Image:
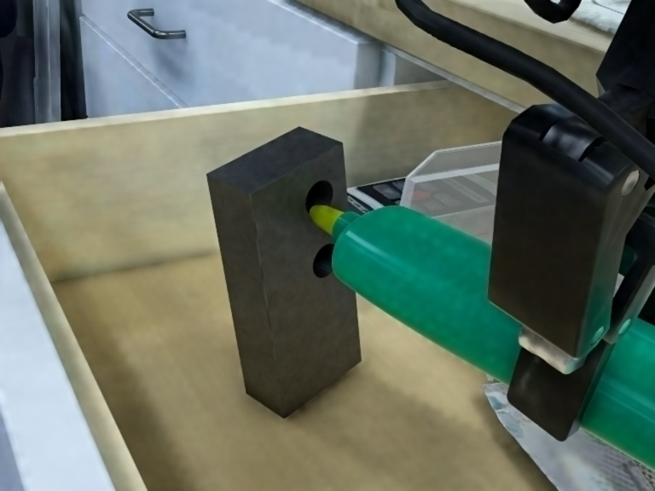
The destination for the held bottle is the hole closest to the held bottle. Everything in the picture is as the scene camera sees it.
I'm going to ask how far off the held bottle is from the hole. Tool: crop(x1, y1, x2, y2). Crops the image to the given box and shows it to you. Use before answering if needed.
crop(270, 160, 420, 310)
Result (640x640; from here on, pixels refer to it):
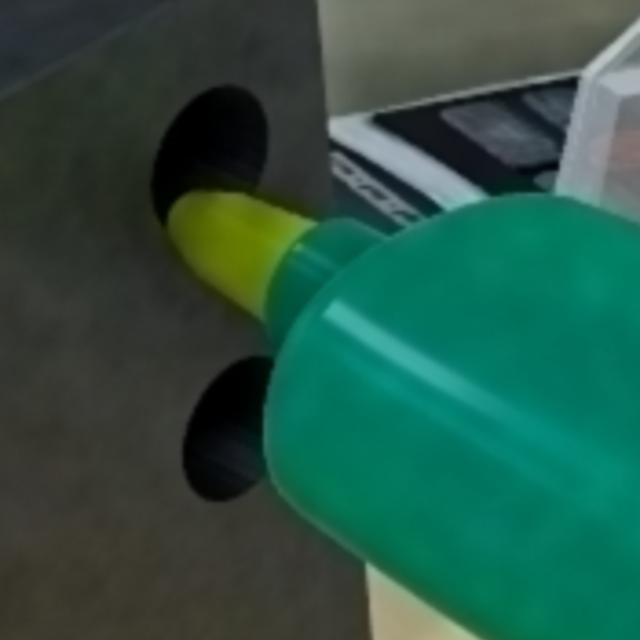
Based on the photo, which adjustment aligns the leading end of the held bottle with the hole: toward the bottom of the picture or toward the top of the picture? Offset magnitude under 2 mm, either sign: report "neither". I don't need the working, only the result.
up
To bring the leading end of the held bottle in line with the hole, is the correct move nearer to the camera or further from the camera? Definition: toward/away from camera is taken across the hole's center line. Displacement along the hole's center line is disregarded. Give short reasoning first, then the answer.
Leading end at [185, 216], hole at [210, 163]
Gap along the axis ≈ 2.0 mm
Pushed straight in, it lands at [170, 209]
Its miss has a component of 17.7 px nearer to the camera
Scale that way ≈ 7.09 px/mm
Offset = 17.7 / 7.09 = 2.5 mm
Answer: further
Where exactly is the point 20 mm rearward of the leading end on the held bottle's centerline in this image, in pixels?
[340, 299]
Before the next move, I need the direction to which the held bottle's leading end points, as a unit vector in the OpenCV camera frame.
[-0.69, -0.39, 0.62]
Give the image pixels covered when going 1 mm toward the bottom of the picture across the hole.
10.9
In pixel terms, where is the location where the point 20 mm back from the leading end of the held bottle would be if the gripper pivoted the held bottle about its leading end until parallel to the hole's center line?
[345, 288]
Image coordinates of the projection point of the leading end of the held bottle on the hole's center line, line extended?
[225, 169]
